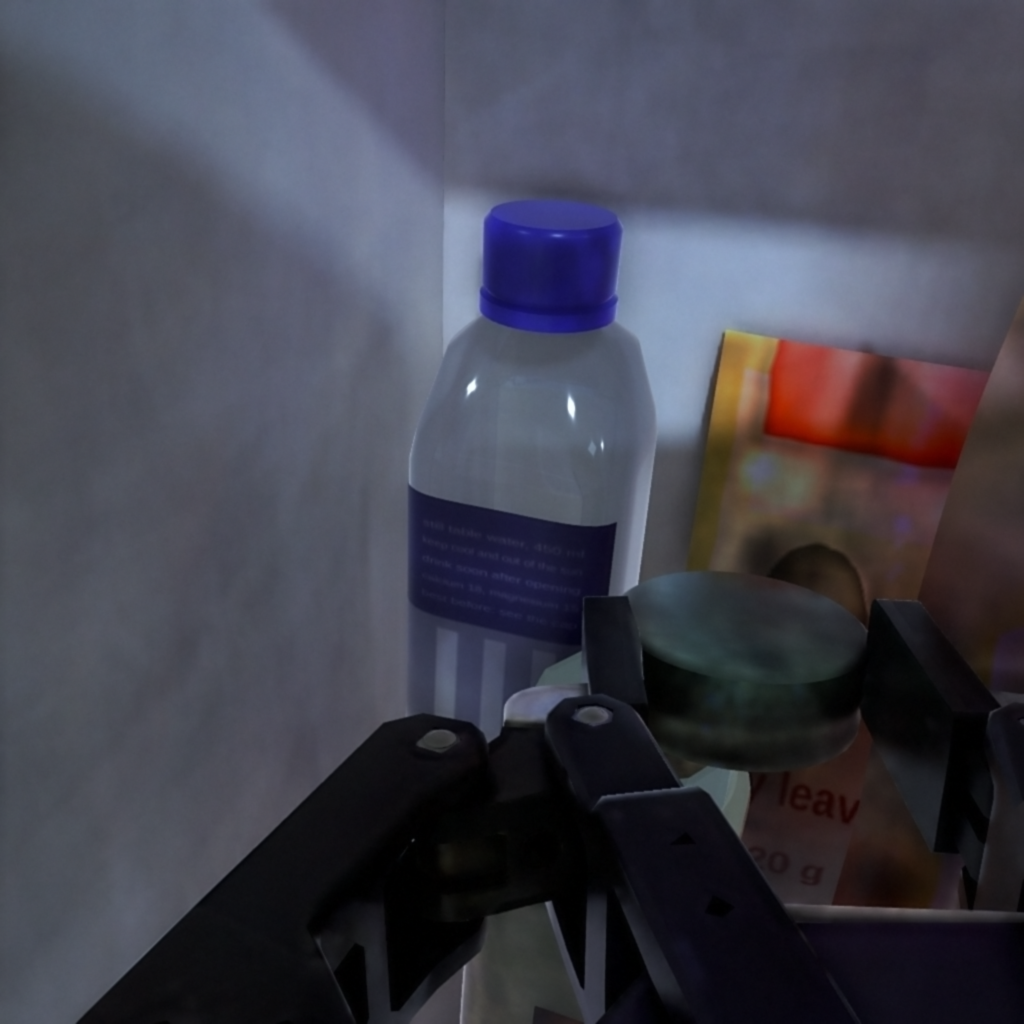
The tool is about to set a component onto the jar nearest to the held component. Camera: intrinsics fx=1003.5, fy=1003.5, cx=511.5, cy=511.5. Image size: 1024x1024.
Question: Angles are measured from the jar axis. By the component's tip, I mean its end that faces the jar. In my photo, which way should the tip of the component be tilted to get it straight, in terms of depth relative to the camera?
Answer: Away from the camera
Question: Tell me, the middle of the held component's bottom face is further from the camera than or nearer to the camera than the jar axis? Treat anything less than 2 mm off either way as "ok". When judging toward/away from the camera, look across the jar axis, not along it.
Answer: ok
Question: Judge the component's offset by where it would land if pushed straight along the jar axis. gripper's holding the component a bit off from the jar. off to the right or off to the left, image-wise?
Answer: to the right
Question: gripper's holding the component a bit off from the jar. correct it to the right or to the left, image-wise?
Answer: to the left
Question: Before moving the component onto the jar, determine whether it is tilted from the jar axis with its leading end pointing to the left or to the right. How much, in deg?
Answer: 2° right
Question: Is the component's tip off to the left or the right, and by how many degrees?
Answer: The right, 2°
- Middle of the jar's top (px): (633, 711)
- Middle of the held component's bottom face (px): (727, 700)
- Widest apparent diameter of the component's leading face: 259 px
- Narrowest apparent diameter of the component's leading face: 122 px
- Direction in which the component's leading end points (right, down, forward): [-0.05, 0.95, 0.32]
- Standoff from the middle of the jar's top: 6.7 mm
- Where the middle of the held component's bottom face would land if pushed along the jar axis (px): (722, 730)
